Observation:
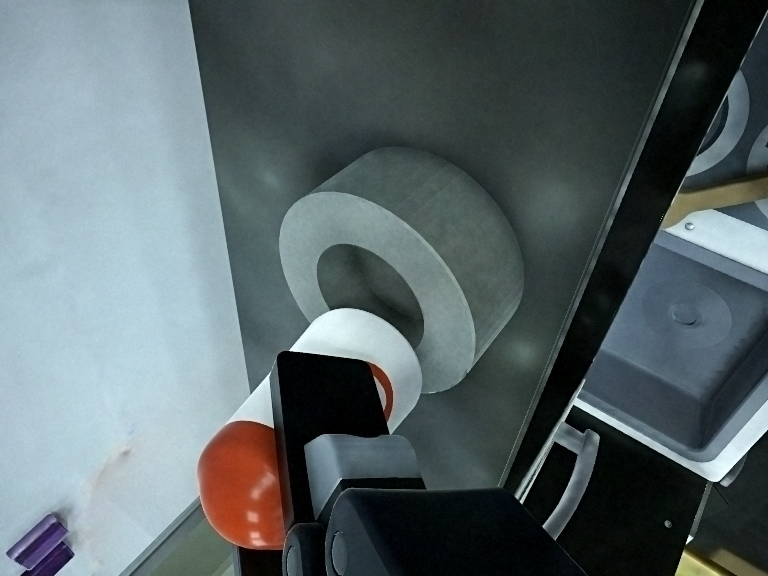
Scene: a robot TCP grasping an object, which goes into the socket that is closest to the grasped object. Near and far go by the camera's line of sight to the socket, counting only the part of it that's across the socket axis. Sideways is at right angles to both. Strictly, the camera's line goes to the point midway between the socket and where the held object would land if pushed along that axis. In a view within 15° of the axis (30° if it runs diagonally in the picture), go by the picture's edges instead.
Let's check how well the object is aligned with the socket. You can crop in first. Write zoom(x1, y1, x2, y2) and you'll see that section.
zoom(100, 170, 500, 570)
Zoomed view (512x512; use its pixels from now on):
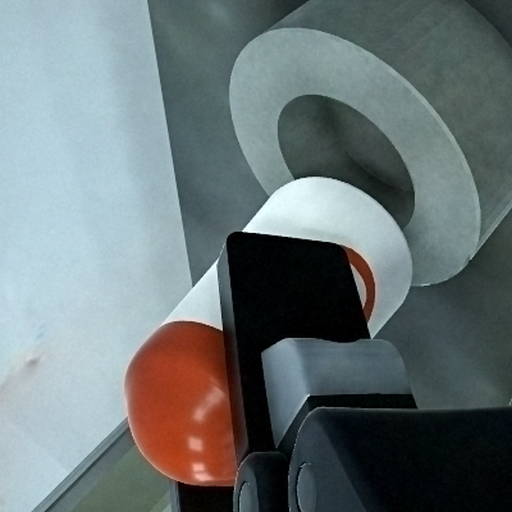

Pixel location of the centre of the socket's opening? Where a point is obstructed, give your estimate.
(343, 168)

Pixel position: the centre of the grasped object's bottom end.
(337, 247)

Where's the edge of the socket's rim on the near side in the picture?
(379, 128)

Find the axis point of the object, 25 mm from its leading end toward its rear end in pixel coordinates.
(278, 317)

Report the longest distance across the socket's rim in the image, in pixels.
171

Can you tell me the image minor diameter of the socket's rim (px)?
98

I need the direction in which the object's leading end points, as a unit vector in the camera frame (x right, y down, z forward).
[0.42, -0.43, 0.80]

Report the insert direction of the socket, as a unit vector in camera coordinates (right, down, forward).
[0.58, -0.55, 0.60]

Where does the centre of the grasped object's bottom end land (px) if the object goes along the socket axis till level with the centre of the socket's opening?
(365, 219)

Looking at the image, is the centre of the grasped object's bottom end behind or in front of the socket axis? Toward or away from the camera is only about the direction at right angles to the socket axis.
behind

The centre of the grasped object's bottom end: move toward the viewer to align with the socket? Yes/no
yes

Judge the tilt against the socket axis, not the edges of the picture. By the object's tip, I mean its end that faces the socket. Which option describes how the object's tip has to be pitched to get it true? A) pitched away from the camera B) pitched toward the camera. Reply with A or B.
B
